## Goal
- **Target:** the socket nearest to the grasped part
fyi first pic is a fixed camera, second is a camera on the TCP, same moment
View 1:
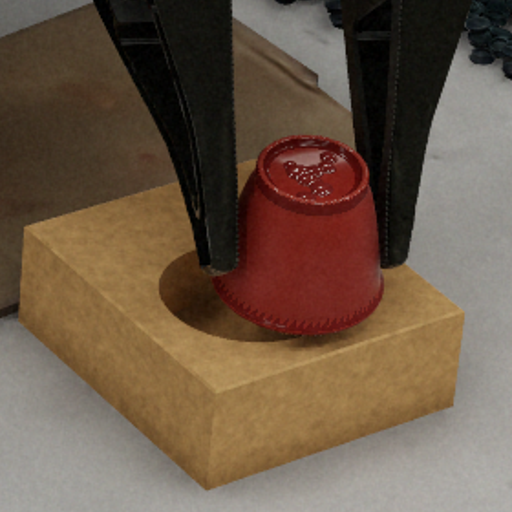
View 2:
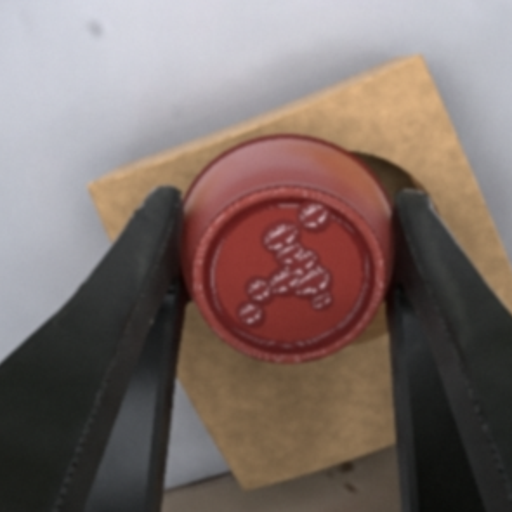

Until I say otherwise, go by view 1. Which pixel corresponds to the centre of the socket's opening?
x=248, y=292
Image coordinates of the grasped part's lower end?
x=297, y=280
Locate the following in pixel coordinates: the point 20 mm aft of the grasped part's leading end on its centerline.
x=307, y=210
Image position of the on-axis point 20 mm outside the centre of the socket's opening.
x=255, y=216
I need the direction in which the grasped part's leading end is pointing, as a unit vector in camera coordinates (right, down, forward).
[-0.15, 0.76, 0.63]
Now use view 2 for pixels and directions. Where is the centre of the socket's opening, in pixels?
x=338, y=253
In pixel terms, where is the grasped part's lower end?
x=286, y=239
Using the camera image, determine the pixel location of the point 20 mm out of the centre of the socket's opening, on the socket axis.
x=350, y=289
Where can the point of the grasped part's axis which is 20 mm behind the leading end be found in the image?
x=287, y=261
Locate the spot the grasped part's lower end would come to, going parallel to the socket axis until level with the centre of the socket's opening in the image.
x=286, y=232
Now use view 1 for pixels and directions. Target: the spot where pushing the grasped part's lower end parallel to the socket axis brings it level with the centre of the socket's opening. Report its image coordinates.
x=295, y=300
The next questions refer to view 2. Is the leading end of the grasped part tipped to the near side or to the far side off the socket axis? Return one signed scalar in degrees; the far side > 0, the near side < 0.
+6
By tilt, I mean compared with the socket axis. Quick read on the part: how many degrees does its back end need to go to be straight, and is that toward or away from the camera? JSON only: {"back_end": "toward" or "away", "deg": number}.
{"back_end": "away", "deg": 6}
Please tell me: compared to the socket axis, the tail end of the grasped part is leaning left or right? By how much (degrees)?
1° right
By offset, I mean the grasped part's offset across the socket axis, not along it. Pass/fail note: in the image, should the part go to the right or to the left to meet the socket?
To the right
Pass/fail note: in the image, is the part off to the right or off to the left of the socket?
Off to the left
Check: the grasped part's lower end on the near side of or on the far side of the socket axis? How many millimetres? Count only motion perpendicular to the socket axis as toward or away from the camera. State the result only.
6.1 mm to the near side
